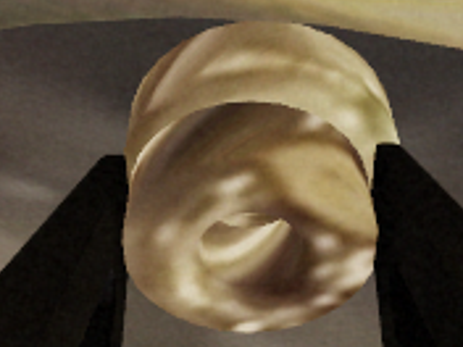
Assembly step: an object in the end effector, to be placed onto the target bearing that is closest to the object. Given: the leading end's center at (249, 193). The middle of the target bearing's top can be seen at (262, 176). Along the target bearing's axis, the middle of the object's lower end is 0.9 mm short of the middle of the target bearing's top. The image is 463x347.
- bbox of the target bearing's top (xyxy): [122, 60, 401, 276]
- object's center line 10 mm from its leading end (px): (250, 250)
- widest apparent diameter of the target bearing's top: 280 px
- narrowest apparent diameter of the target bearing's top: 213 px
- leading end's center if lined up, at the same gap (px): (262, 181)
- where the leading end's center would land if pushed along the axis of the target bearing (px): (249, 189)
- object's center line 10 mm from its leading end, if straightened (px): (251, 248)

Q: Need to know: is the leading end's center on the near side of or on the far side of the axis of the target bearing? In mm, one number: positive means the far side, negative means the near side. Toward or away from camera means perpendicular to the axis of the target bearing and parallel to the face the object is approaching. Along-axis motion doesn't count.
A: 2

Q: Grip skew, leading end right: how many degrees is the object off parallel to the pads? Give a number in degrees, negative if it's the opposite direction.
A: 0

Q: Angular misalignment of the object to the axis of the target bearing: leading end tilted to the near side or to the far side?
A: near side

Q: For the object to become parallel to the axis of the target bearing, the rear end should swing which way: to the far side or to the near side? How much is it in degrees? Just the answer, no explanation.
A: near side, 2 deg
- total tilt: 2 deg
